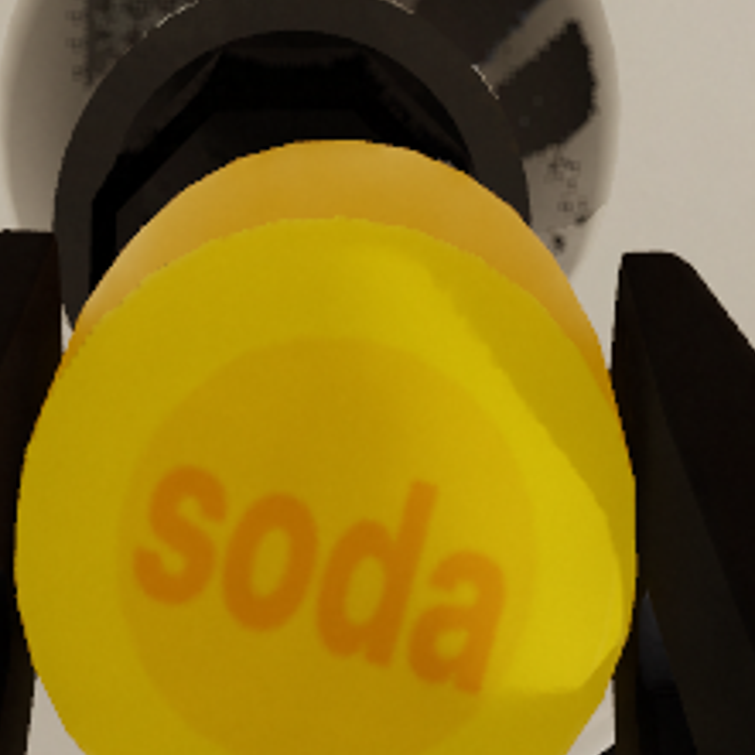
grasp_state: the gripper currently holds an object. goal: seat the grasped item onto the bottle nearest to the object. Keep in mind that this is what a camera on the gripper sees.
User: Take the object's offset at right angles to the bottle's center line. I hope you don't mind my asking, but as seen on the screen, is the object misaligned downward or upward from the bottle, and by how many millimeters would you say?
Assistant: Downward, 4.7 mm

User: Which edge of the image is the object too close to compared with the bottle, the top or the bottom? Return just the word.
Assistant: bottom

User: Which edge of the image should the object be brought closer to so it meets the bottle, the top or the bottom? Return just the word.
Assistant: top

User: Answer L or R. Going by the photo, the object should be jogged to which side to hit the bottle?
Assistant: L

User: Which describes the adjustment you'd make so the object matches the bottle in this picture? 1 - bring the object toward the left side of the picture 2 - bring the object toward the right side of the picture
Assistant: 1

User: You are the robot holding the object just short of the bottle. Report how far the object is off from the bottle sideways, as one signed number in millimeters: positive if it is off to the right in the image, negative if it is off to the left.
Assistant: +3.0 mm
